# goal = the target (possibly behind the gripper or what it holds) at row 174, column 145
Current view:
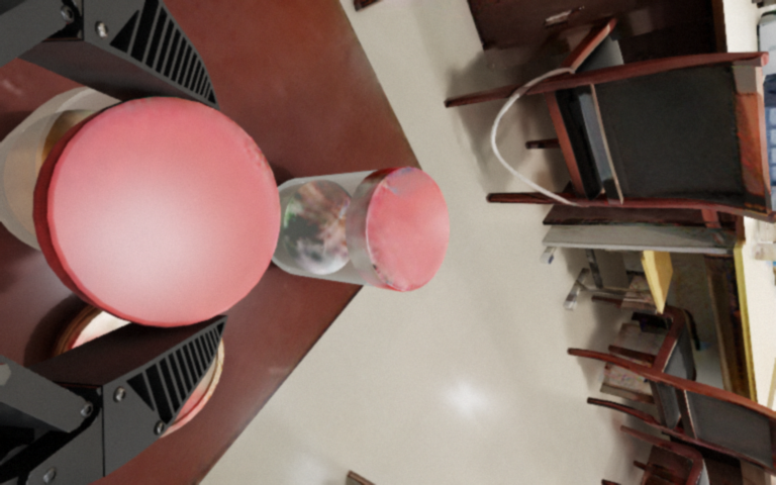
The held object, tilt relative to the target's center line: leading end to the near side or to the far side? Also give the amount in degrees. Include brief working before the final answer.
Leading end at [164, 213]
10 mm back along its center line: [176, 213]
If it were straight, that would be at [176, 212]
The difference has a component of 0.6 px to the far side
At about 3.16 px/mm, that's 0.6 / 3.16 = 0.2 mm
Its back end leans asin(0.2 / 10) = 1° that way, so its leading end points to the near side
Final answer: 1 deg to the near side
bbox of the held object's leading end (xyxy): [33, 103, 259, 319]
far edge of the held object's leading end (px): [259, 200]
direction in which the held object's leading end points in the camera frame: [-0.72, -0.05, 0.69]
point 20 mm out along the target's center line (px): [166, 171]
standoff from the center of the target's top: 16.0 mm
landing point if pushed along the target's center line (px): [148, 213]
